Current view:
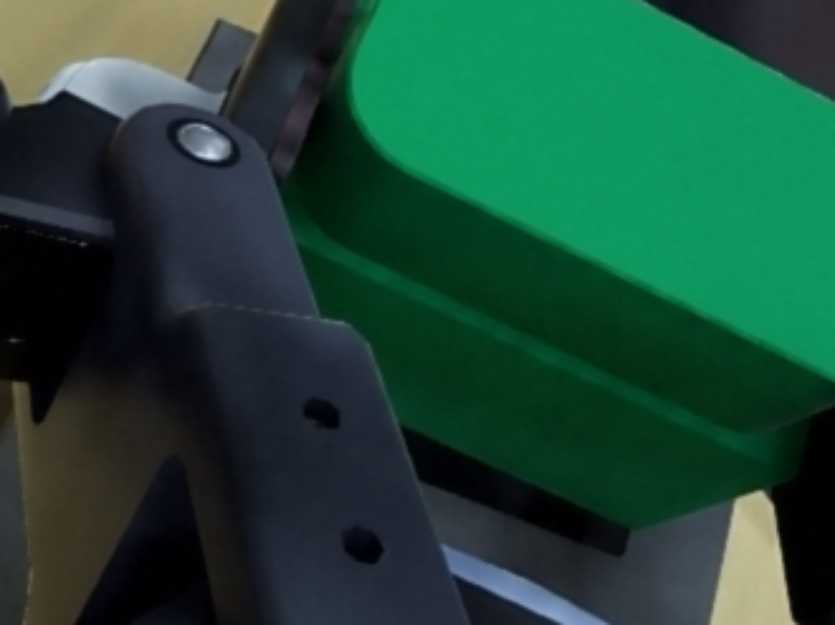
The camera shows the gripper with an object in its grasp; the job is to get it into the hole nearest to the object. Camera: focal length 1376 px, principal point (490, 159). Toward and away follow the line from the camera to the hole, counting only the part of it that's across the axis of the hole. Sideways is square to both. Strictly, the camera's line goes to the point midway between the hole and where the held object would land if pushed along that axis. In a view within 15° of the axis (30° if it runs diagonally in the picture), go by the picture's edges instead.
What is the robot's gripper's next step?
Tilt the object's tail end 7° left, pivoting on its leading end. Shift the object 1 mm left and 2 mm toward the camera. Then guide it straight in.
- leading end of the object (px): (460, 322)
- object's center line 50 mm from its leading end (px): (628, 181)
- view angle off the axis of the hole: 24°
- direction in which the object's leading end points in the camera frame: [-0.34, 0.38, 0.86]
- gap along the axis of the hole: 9 mm
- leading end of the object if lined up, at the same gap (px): (444, 328)
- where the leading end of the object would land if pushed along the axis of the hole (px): (444, 348)
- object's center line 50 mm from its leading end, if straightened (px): (580, 131)
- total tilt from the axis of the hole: 8°
